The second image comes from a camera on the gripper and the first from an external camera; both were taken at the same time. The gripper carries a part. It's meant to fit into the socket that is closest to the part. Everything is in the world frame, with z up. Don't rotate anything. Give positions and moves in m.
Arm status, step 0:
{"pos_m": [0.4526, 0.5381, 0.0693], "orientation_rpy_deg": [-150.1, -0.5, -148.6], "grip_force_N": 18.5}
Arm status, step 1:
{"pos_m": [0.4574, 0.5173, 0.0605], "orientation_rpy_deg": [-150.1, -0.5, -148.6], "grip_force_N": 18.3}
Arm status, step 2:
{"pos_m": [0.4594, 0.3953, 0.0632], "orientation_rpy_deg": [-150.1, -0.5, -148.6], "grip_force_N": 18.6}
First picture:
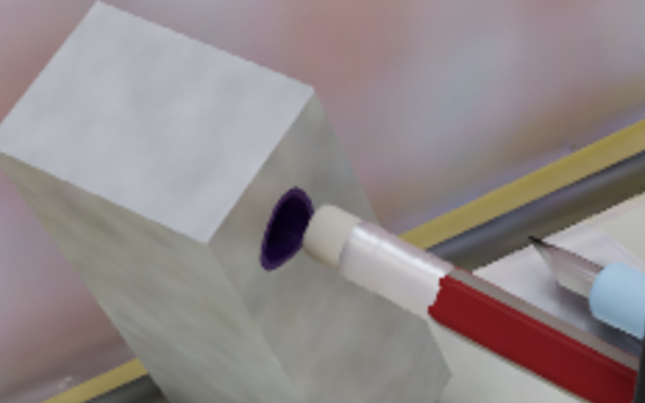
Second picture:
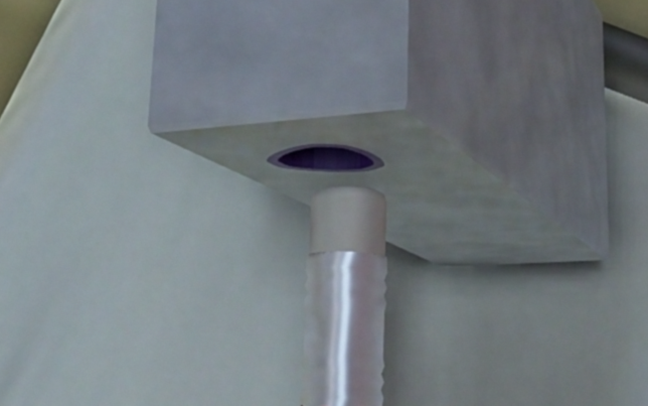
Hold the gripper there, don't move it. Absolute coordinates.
[0.4594, 0.3953, 0.0632]
